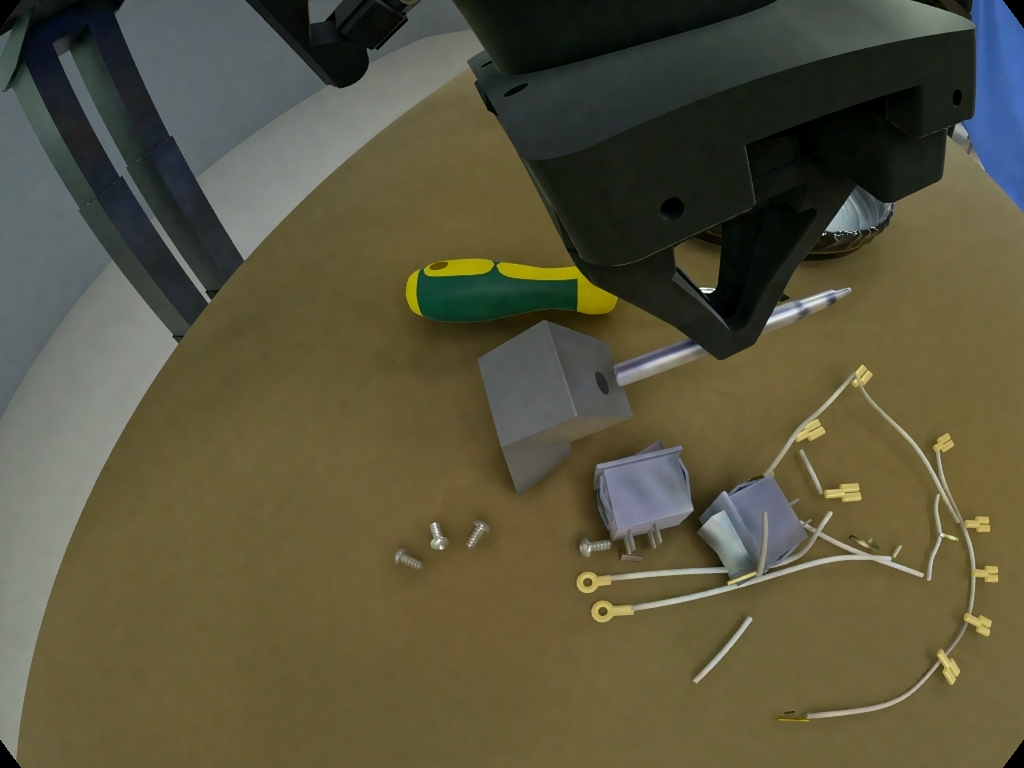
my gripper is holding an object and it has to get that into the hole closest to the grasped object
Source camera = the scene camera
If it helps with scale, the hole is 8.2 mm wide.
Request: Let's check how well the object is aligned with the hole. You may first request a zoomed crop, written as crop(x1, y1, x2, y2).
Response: crop(560, 280, 710, 430)
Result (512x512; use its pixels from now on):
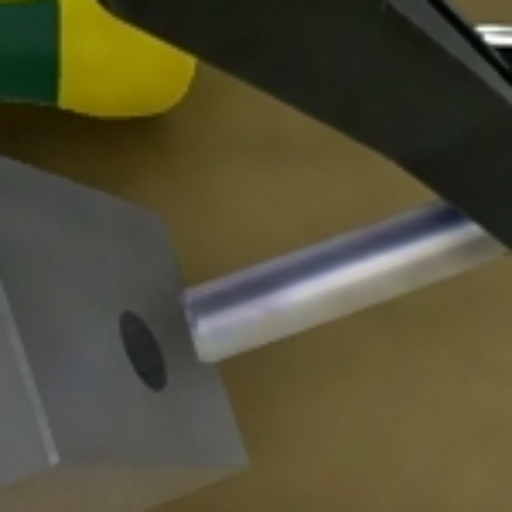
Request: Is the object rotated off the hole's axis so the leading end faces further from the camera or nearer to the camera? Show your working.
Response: If it were straight, the object would be seen about 70° from end-on
It's seen about 94° from end-on
Its rear end leans 94 - 70 = 24° further from the camera, so its leading end points nearer to the camera
Answer: nearer
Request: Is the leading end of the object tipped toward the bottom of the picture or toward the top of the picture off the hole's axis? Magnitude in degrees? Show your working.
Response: Leading end at [188, 330]
20 mm back along its center line: [387, 258]
If it were straight, that would be at [380, 240]
The difference has a component of 20.4 px toward the bottom of the picture
At about 11.14 px/mm, that's 20.4 / 11.14 = 1.8 mm
Its rear end leans asin(1.8 / 20) = 5° that way, so its leading end points toward the top of the picture
Answer: up, 5°
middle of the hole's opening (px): [143, 351]
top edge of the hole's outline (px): [125, 310]
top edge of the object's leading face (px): [175, 293]
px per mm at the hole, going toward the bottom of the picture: 10.7
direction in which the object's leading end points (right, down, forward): [-0.93, 0.33, 0.16]
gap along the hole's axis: 4.7 mm
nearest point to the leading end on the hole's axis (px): [186, 331]
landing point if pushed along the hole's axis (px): [144, 349]
